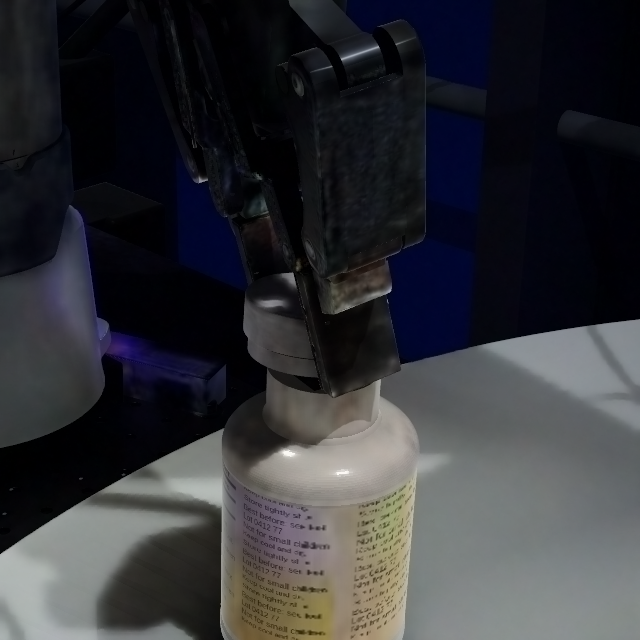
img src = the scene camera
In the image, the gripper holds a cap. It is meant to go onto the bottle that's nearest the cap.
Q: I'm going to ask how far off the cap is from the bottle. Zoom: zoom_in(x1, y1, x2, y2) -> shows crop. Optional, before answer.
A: zoom_in(190, 190, 470, 470)
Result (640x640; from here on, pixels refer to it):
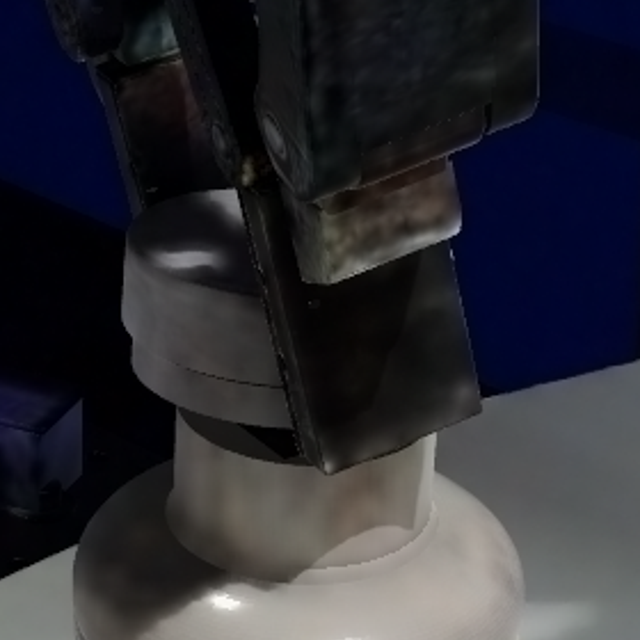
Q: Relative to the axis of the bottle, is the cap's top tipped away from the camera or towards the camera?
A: Away
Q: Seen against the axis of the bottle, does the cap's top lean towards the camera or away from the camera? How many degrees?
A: 5° away
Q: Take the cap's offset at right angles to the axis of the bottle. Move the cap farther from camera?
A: No
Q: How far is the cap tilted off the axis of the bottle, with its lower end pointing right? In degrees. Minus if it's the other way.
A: -2
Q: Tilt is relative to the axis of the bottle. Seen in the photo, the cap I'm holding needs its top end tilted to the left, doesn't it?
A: Yes
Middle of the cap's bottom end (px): [280, 367]
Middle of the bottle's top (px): [307, 401]
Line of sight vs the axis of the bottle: 62°
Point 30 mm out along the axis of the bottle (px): [317, 177]
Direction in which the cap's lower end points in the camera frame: [-0.07, 0.93, 0.37]
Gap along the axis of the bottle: 3.7 mm
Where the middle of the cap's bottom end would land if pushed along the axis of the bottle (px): [279, 394]
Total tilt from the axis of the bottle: 5°
